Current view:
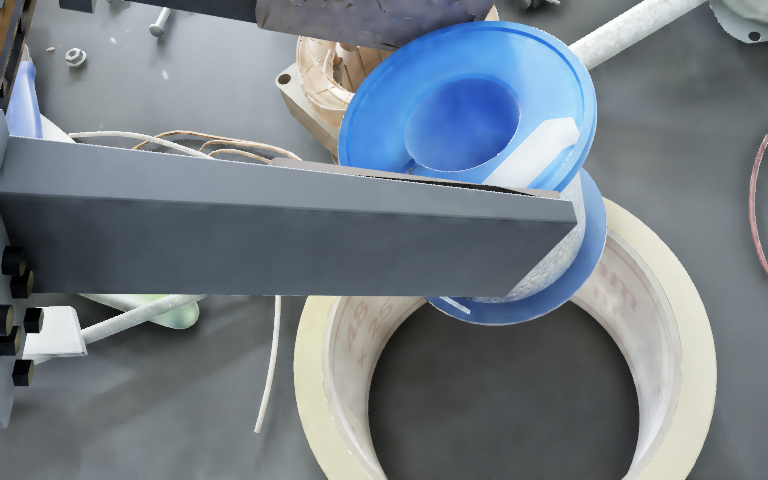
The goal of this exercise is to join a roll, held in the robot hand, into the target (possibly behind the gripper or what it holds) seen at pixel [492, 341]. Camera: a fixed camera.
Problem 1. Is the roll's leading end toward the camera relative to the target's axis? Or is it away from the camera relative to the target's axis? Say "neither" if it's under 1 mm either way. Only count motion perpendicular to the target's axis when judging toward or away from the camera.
Away
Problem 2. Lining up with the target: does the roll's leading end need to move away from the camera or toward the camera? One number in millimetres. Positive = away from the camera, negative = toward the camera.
-25.5
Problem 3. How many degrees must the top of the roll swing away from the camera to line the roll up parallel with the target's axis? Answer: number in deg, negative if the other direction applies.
1
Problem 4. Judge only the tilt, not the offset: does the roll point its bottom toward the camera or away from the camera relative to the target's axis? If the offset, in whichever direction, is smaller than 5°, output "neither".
neither
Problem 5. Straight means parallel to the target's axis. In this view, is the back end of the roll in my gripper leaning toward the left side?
Yes
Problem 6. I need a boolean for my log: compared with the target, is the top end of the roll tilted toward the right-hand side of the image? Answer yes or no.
no
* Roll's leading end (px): [499, 230]
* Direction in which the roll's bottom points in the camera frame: [0.32, 0.46, 0.83]
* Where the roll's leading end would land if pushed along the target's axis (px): [500, 246]
